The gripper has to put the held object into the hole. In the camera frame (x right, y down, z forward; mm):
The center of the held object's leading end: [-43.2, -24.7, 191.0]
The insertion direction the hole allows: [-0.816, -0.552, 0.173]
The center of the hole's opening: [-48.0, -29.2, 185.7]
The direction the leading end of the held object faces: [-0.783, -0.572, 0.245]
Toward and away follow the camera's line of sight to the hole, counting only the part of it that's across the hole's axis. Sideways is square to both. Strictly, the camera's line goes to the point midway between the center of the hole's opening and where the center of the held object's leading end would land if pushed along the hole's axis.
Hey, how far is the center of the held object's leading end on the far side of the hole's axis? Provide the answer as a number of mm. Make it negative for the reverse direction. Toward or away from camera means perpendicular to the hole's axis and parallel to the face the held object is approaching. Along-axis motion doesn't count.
6

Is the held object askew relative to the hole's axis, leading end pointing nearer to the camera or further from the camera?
further

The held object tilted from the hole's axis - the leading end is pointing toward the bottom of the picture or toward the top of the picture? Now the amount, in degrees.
up, 2.1°

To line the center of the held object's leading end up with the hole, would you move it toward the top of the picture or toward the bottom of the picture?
up
